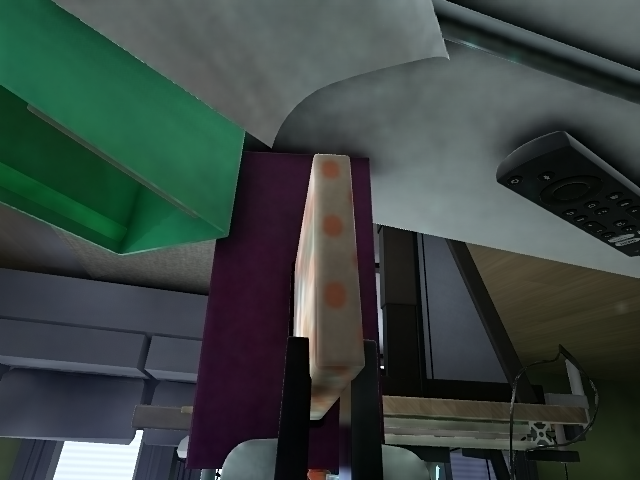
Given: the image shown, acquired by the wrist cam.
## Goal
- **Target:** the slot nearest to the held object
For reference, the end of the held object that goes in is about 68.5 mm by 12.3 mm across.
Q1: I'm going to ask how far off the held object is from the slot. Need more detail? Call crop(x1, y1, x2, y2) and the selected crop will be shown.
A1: crop(80, 130, 430, 480)
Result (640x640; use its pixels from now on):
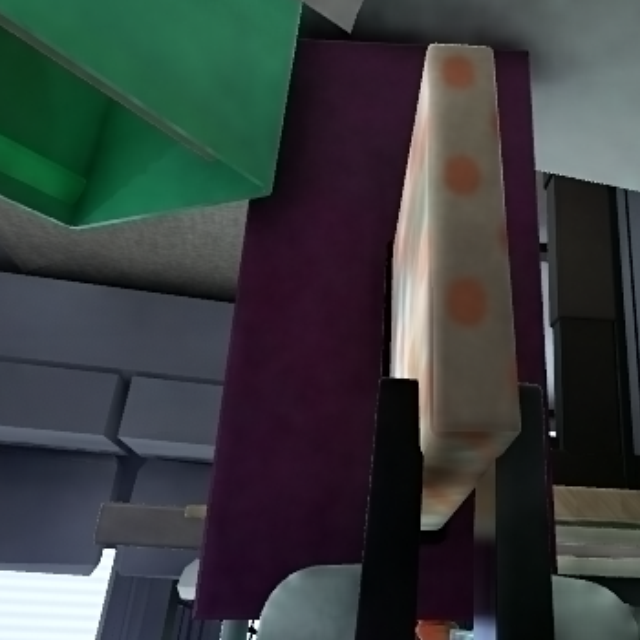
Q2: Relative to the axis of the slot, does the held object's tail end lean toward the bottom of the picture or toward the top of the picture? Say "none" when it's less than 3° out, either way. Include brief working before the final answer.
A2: Leading end at (415, 374)
50 mm back along its center line: (434, 285)
If it were straight, that would be at (426, 315)
The difference has a component of 31.0 px toward the top of the picture
At about 5.42 px/mm, that's 31.0 / 5.42 = 5.7 mm
Its tail end leans asin(5.7 / 50) = 7° that way, so its leading end points toward the bottom of the picture
Answer: Up
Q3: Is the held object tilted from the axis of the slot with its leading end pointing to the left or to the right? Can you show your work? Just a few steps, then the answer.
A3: Leading end at (415, 374)
50 mm back along its center line: (434, 285)
If it were straight, that would be at (426, 315)
The difference has a component of 8.1 px to the right
At about 5.62 px/mm, that's 8.1 / 5.62 = 1.4 mm
Its tail end leans asin(1.4 / 50) = 2° that way, so its leading end points to the left
Answer: Left
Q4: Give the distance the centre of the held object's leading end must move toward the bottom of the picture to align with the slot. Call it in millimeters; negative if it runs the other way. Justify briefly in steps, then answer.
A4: Leading end at (415, 374), slot at (415, 378)
Gap along the axis ≈ 4.6 mm
Pushed straight in, it lands at (414, 378)
Its miss has a component of 0.1 px toward the bottom of the picture
Scale that way ≈ 4.13 px/mm
Offset = 0.1 / 4.13 = 0.0 mm
Answer: 0.0
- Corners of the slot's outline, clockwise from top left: (386, 238), (450, 241), (450, 545), (373, 544)
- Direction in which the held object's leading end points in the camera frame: [-0.10, 0.53, 0.84]
